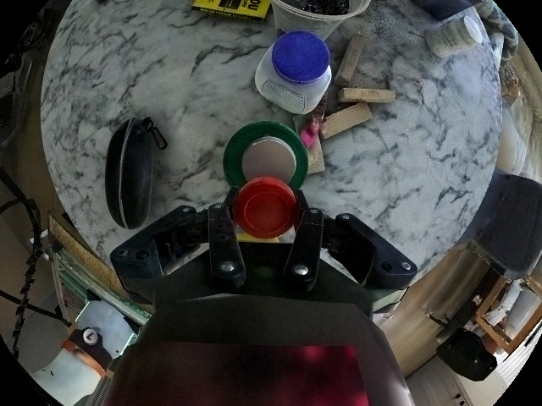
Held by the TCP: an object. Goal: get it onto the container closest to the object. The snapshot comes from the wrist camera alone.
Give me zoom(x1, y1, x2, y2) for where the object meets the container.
zoom(140, 90, 340, 290)
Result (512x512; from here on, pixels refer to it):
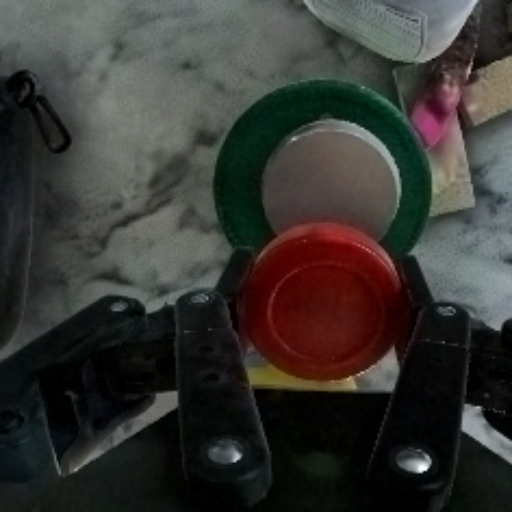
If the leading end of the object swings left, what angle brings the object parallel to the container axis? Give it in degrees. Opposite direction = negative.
0
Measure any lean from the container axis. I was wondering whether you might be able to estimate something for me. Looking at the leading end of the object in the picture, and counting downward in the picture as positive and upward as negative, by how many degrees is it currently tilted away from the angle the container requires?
-5°
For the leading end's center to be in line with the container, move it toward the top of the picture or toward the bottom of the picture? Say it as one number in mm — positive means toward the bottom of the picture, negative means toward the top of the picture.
-27
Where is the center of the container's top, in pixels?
[330, 197]
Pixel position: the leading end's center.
[323, 294]
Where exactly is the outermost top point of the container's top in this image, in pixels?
[330, 129]
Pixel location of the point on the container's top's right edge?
[398, 198]
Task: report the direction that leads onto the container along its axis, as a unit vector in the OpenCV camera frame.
[0.00, -0.31, 0.95]
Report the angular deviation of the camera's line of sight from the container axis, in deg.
8
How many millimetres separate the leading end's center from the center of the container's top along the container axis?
Can't tell exactly when looking along the axis: roughly 0 to 12 mm. A side view would settle it.
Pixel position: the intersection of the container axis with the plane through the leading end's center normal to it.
[329, 202]
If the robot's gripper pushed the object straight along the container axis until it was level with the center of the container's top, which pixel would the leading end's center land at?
[324, 285]
